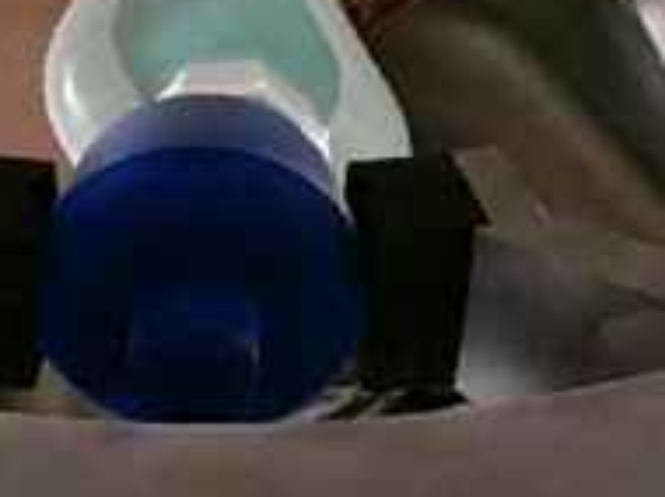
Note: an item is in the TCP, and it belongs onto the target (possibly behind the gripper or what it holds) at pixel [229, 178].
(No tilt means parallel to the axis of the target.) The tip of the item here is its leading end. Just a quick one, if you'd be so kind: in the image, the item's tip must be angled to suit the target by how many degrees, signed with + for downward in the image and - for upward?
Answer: +3°

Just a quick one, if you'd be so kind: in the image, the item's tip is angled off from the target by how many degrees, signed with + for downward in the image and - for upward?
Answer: -3°

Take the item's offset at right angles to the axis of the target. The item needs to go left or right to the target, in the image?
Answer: Right

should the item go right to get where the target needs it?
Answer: yes

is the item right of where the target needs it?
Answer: no

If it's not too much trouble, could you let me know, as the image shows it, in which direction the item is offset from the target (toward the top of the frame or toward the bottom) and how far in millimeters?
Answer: Toward the bottom of the frame, 3.7 mm

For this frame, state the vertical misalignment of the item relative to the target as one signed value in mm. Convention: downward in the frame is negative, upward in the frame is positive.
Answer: -3.7 mm
